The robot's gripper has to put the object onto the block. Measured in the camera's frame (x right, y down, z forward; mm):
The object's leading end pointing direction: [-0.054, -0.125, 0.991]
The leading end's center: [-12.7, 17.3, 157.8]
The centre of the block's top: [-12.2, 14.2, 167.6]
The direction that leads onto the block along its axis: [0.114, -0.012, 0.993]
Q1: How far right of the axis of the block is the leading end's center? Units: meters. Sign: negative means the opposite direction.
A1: 0.001
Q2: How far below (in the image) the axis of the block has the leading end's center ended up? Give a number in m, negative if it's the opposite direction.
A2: 0.003
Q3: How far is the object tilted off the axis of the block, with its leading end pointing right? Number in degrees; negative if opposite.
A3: -10
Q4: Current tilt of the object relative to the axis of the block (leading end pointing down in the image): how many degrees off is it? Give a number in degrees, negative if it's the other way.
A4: -6
